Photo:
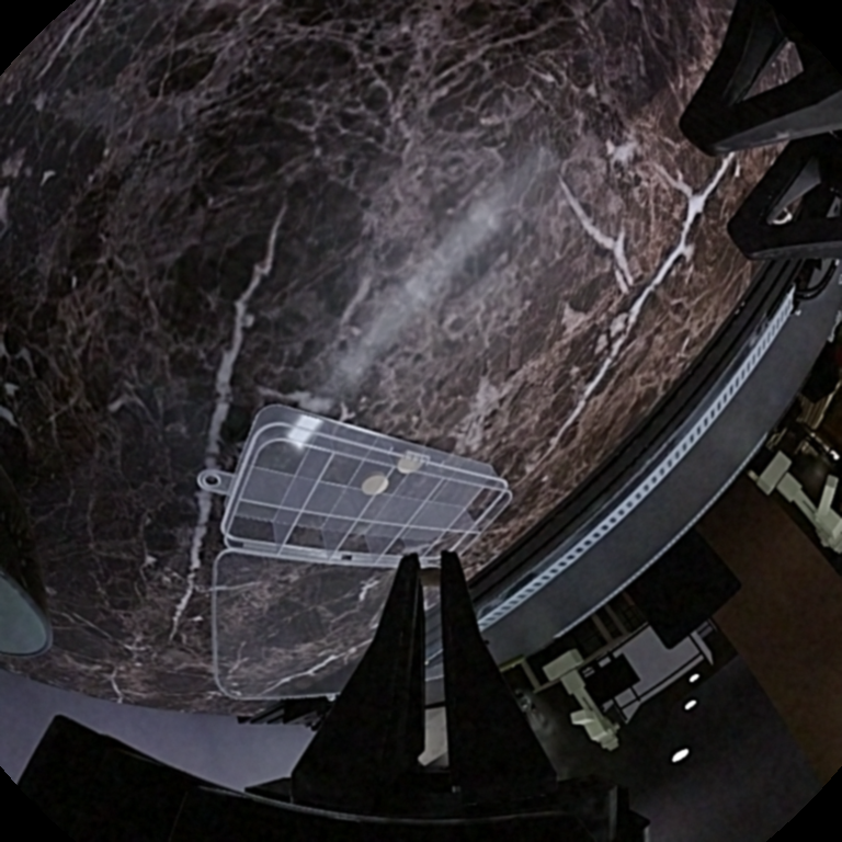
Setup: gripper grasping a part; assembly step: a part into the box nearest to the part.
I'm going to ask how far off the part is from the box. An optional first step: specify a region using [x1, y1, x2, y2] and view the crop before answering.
[300, 400, 480, 580]
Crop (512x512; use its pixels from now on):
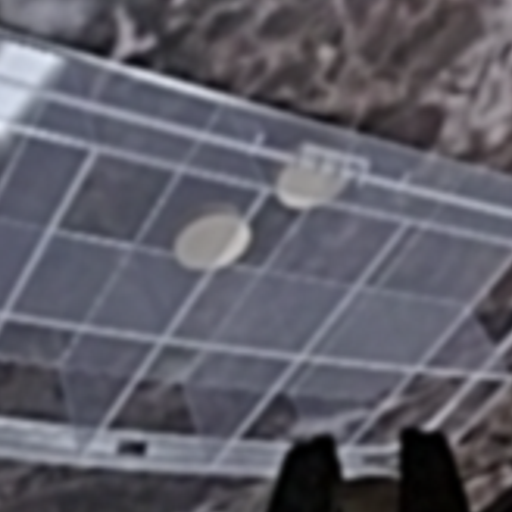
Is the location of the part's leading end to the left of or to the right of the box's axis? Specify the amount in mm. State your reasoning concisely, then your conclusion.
Leading end at (374, 483), box at (285, 281)
Gap along the axis ≈ 35.1 mm
Pushed straight in, it lands at (283, 283)
Its miss has a component of 2.5 px to the left
Scale that way ≈ 6.93 px/mm
Offset = 2.5 / 6.93 = 0.4 mm
Final answer: 0.4 mm left
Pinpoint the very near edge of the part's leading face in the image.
(365, 464)
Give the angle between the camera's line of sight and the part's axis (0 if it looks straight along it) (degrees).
66
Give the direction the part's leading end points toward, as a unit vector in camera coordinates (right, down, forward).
[0.00, -0.68, 0.73]
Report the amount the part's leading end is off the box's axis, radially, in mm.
0.4
